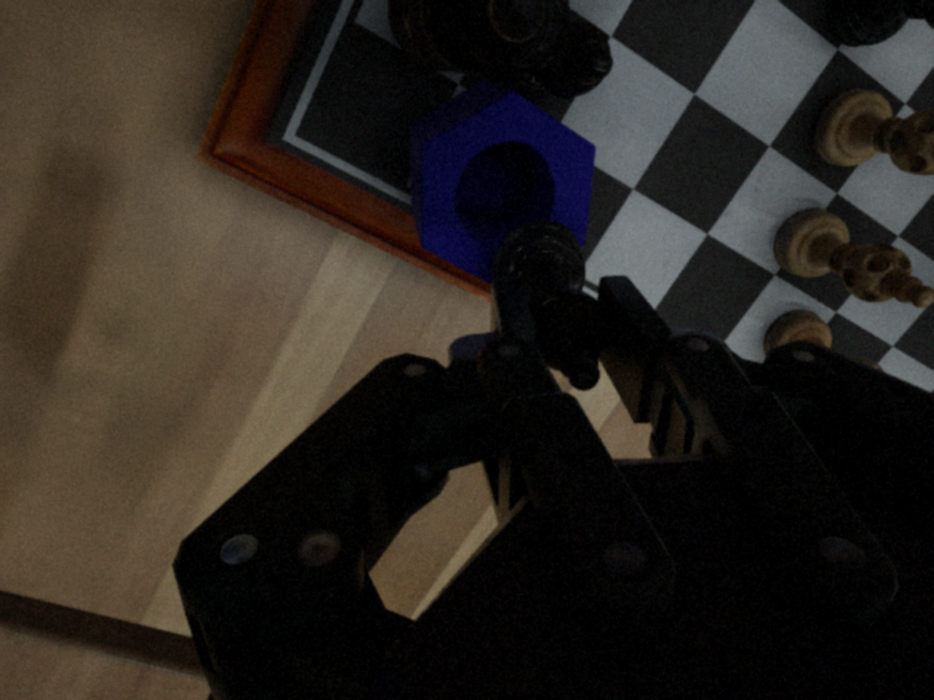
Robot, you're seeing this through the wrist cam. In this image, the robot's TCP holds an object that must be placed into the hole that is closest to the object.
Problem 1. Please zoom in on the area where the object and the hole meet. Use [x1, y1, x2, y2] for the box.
[310, 0, 740, 430]
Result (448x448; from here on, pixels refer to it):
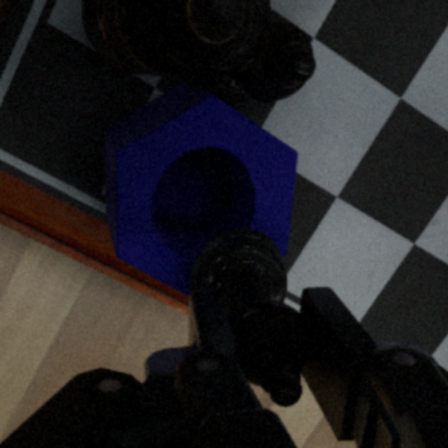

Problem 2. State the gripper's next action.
Swing the object's tail end 5.5° right and 2.0° up in the image, pivoting on its leading end. Shift the object 9.7 mm left and 20.5 mm up in the image. Then slide it straight in.
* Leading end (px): (239, 277)
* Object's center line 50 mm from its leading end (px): (270, 354)
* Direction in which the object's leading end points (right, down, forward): [-0.05, -0.48, 0.88]
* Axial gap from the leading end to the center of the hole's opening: 5.2 mm
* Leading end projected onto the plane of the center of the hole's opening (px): (235, 271)
